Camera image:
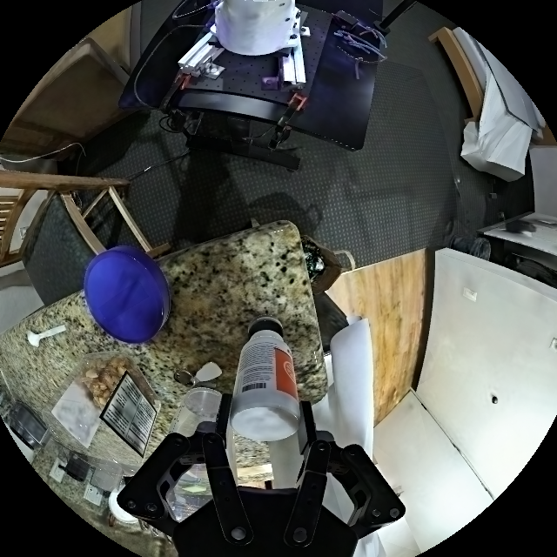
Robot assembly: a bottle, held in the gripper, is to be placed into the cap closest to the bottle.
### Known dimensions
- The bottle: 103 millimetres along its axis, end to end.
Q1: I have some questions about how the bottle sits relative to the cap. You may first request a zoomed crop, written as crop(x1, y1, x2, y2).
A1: crop(190, 270, 360, 440)
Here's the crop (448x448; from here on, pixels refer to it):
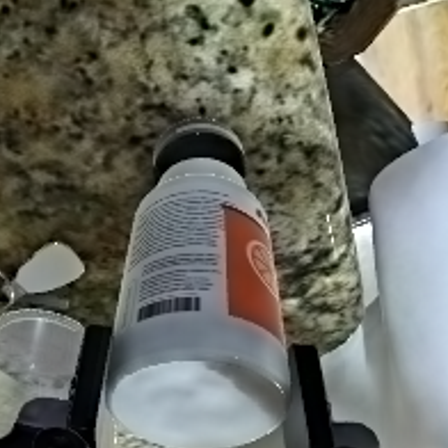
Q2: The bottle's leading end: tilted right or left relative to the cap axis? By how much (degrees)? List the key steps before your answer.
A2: Leading end at (201, 196)
50 mm back along its center line: (200, 279)
If it were straight, that would be at (215, 280)
The difference has a component of 14.9 px left
At about 3.0 px/mm, that's 14.9 / 3.0 = 5.0 mm
Its rear end leans asin(5.0 / 50) = 6° that way, so its leading end points right
So: right, 6°
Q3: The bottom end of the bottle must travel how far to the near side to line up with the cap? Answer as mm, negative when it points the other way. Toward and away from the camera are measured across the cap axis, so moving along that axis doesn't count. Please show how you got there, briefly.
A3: Leading end at (201, 196), cap at (200, 172)
Gap along the axis ≈ 12.7 mm
Pushed straight in, it lands at (199, 178)
Its miss has a component of 6.0 px to the far side
Scale that way ≈ 1.93 px/mm
Offset = 6.0 / 1.93 = 3.1 mm
So: 3.1
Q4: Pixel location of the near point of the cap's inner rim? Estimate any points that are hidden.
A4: (194, 135)
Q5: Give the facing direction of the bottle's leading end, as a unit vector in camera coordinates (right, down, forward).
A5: [-0.03, -0.30, 0.95]
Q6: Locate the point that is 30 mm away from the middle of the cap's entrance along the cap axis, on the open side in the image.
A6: (207, 215)
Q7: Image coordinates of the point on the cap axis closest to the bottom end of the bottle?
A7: (203, 189)
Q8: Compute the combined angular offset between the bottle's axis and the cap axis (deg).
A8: 6°
